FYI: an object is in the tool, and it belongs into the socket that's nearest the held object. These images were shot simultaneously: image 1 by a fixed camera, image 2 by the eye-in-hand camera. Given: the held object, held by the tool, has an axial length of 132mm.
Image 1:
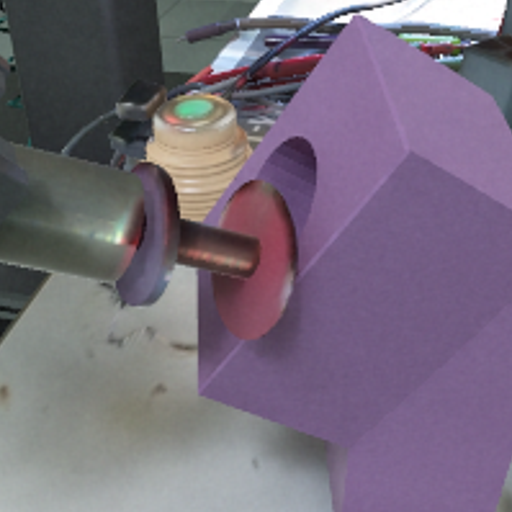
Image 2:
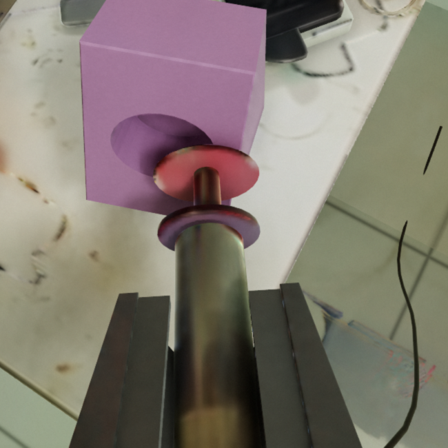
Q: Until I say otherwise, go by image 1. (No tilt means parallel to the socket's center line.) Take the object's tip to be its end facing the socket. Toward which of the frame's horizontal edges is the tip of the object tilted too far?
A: Toward the top edge
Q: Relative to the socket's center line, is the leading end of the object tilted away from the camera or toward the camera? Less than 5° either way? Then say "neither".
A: away
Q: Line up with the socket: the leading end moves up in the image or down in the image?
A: up
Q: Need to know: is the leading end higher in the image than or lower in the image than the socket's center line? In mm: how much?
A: lower, 11.0 mm
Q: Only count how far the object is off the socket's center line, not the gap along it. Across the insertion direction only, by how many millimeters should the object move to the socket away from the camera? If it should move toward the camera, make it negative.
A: +11.0 mm
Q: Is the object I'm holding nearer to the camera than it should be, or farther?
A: It's nearer than it should be.
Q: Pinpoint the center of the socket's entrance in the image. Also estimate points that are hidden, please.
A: [275, 204]
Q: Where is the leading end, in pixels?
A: [259, 260]
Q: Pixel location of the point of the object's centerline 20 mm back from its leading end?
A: [164, 237]
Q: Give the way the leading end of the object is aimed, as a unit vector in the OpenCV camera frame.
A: [0.89, 0.16, 0.42]
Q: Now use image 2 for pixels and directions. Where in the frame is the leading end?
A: [206, 169]
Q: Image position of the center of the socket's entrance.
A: [162, 148]
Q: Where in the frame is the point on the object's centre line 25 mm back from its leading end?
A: [208, 233]
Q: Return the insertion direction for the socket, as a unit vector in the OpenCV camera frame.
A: [0.16, -0.61, 0.78]
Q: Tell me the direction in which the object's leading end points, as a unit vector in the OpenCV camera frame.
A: [-0.03, -0.67, 0.74]
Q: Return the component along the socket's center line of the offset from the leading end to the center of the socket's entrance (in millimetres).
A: 2.9 mm
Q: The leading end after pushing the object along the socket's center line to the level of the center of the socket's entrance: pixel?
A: [207, 163]
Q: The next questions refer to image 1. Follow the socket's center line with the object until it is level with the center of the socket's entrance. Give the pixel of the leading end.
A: [272, 265]
